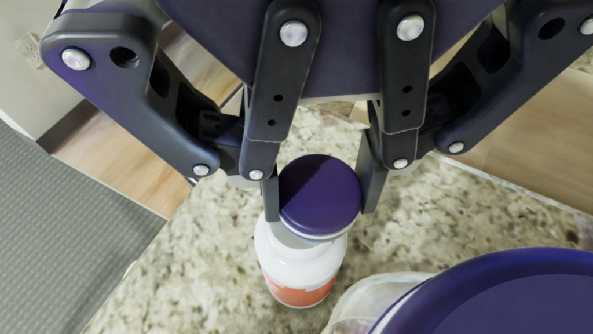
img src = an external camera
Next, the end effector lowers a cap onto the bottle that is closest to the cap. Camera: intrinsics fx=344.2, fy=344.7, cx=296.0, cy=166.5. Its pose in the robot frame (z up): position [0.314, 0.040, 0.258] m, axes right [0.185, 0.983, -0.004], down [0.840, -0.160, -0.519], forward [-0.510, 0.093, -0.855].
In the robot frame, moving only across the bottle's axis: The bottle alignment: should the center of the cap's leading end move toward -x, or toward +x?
+x
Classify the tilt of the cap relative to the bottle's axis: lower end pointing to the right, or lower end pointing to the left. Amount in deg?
1 degree left
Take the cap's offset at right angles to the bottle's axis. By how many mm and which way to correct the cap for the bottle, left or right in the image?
7 mm left
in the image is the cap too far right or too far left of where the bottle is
too far right
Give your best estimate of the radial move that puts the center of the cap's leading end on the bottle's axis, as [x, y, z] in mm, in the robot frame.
[4.7, -8.5, 0.0]
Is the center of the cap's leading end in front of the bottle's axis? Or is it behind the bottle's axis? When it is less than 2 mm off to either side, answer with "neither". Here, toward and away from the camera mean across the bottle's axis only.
Behind
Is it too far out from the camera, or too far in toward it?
Too far out from the camera, 7 mm.
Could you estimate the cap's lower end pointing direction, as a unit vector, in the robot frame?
[-0.02, -0.02, -1.00]
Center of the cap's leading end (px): (316, 203)
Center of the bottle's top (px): (301, 218)
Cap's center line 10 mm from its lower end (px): (318, 194)
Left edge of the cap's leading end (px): (275, 200)
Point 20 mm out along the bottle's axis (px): (301, 199)
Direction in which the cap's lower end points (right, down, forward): [-0.02, 0.51, 0.86]
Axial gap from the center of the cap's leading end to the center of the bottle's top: 0.003 m
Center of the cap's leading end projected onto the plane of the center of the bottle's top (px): (316, 206)
